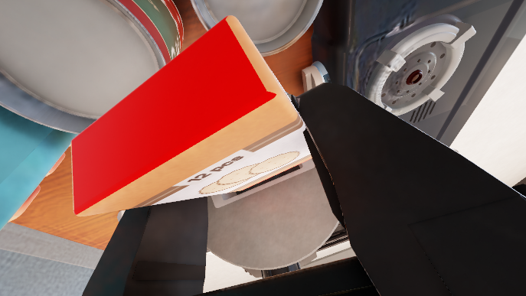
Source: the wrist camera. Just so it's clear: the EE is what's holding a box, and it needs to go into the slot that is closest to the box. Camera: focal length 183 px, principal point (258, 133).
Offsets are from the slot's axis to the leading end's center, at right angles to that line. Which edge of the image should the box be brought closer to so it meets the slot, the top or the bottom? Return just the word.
bottom
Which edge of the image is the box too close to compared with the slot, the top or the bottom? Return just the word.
top
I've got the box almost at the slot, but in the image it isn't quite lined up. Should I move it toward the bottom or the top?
bottom
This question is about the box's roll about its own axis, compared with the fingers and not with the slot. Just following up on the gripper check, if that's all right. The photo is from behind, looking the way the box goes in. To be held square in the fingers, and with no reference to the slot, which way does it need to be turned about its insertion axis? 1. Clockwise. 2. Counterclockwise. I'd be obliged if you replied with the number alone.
1
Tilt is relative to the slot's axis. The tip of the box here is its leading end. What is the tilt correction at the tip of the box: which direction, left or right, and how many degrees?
Left, 13°
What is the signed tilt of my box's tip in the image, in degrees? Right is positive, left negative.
13°
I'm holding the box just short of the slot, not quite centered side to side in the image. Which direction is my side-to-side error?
Rightward.
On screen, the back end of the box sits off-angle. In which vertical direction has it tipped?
Down
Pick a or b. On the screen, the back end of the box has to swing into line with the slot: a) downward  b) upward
b
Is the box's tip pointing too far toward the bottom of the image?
No
